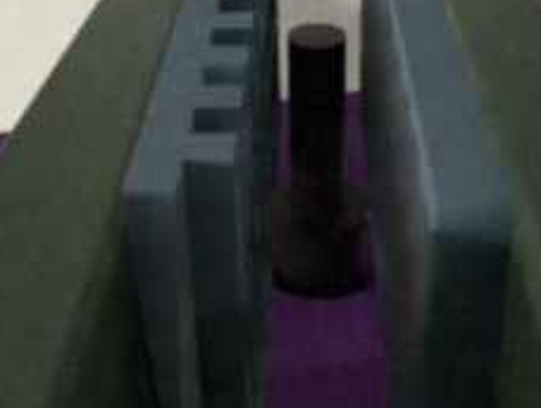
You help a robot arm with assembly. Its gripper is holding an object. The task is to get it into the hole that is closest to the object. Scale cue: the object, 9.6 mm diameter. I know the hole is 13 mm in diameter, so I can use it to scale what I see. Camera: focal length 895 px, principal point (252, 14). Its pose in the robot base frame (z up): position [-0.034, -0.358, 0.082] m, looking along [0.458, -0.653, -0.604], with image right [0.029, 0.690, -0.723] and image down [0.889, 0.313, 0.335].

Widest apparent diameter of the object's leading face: 87 px
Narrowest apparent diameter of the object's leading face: 56 px
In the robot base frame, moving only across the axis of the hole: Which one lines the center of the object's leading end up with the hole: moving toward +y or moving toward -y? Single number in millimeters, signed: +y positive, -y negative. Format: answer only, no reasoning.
-1
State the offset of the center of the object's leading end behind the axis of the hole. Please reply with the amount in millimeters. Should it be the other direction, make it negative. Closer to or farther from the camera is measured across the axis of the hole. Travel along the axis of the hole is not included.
-2
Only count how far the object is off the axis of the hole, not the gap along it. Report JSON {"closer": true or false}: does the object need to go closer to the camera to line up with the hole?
{"closer": false}
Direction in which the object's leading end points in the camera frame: [0.03, 0.92, 0.39]
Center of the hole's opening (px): (319, 250)
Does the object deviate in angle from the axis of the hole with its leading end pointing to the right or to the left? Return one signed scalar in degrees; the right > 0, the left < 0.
0.5
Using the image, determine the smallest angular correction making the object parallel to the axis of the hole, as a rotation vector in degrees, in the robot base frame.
[0, 3, -3]
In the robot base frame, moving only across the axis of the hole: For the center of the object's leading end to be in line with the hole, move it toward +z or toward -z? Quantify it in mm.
-z, 1 mm
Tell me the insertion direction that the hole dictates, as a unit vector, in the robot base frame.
[1.00, 0.00, 0.00]
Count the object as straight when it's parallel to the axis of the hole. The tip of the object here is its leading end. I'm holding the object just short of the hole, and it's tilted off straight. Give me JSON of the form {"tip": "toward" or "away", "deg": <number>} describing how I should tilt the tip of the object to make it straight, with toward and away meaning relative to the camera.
{"tip": "away", "deg": 4.1}
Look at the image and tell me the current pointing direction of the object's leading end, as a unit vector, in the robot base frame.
[1.00, 0.05, 0.05]
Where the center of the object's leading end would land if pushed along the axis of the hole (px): (317, 261)
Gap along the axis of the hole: 1 mm
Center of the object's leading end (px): (317, 257)
